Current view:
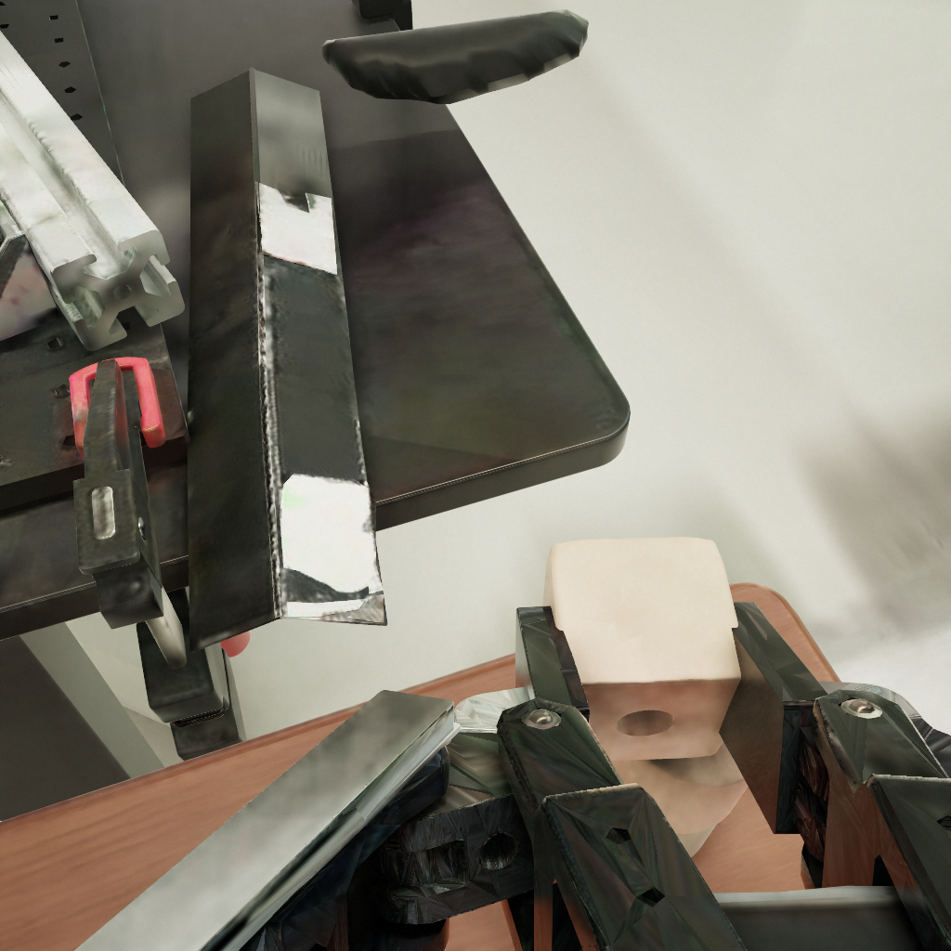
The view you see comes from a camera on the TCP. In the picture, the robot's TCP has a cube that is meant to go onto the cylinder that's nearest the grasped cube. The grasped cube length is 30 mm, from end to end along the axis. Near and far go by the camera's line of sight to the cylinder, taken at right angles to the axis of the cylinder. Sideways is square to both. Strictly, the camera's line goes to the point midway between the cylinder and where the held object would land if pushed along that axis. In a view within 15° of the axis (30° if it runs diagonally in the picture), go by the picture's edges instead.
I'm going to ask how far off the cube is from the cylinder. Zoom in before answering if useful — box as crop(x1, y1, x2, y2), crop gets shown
crop(320, 421, 850, 951)
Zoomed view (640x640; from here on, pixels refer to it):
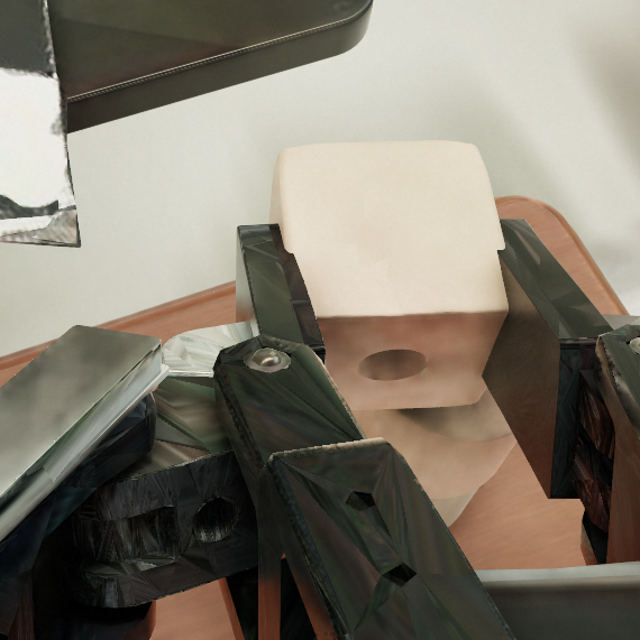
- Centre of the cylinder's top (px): (457, 349)
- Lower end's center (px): (367, 325)
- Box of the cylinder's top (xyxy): [364, 266, 552, 441]
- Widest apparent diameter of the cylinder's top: 195 px
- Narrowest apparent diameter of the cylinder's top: 165 px
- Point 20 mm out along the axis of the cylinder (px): (483, 290)
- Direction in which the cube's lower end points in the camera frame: [0.00, 0.64, 0.76]
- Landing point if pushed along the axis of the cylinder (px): (365, 331)
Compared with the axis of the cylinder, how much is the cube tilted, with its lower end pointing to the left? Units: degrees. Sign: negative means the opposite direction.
-1
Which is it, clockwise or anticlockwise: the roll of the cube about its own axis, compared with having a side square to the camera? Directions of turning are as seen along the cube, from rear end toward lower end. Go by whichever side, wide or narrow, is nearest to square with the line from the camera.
Anticlockwise
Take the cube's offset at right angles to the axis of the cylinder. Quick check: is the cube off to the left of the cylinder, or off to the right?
It's off to the left.
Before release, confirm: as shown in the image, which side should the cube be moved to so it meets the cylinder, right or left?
Right
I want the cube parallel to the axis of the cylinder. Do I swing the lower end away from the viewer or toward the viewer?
Away
